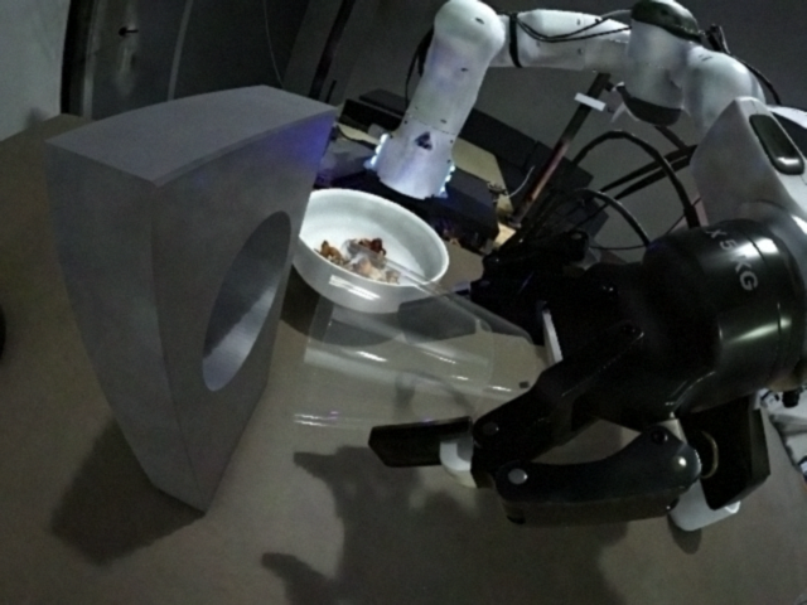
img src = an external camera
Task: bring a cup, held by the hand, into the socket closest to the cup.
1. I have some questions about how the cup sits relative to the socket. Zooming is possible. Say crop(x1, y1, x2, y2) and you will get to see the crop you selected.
crop(110, 100, 540, 530)
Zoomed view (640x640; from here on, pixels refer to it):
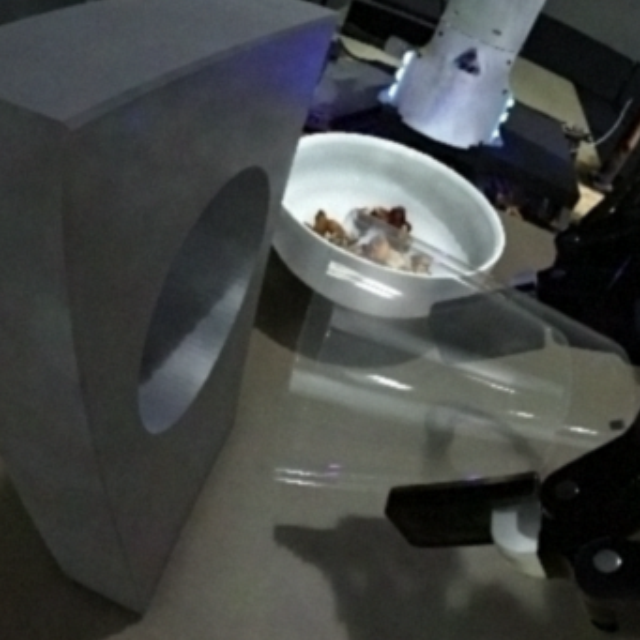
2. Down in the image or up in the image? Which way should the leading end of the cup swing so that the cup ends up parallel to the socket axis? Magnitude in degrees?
Up, 5.0°
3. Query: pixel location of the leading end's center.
(313, 343)
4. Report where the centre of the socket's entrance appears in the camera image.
(210, 301)
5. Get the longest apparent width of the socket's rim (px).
287 px
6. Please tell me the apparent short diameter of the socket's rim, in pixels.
79 px
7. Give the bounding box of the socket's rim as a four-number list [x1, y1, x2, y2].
[138, 166, 269, 432]
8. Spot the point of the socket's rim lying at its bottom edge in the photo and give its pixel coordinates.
(161, 431)
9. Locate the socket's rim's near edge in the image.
(164, 281)
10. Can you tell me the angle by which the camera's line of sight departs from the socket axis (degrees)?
74.4°
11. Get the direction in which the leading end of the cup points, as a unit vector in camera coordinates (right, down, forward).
[-0.95, -0.29, -0.12]
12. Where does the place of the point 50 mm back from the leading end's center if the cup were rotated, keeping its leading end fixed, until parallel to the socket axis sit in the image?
(481, 408)
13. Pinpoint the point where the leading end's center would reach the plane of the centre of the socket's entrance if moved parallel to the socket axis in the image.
(211, 300)
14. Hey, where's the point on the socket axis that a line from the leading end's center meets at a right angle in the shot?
(312, 344)
